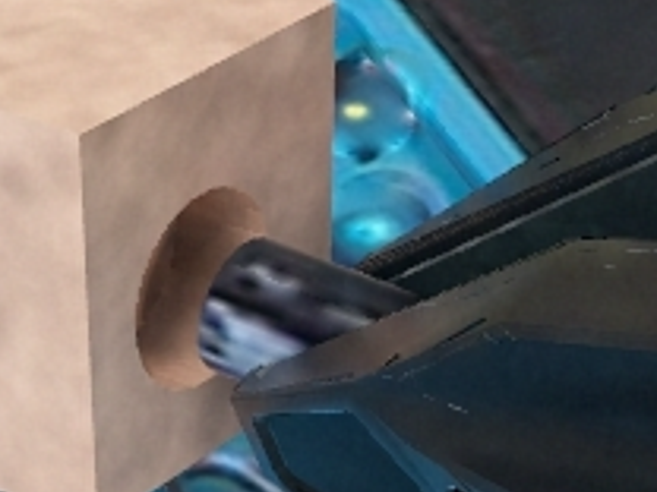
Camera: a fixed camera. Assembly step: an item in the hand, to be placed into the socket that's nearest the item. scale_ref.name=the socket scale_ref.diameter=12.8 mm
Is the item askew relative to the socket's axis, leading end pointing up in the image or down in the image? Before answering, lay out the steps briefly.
Leading end at (241, 304)
10 mm back along its center line: (380, 361)
If it were straight, that would be at (378, 350)
The difference has a component of 10.1 px down in the image
At about 17.5 px/mm, that's 10.1 / 17.5 = 0.6 mm
Its tail end leans asin(0.6 / 10) = 3° that way, so its leading end points up in the image
Answer: Up
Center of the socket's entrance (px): (203, 289)
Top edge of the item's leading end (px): (268, 237)
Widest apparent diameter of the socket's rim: 211 px
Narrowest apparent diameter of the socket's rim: 118 px
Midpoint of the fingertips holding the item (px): (308, 360)
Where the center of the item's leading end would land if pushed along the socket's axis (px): (201, 292)
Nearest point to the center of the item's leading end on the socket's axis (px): (242, 302)
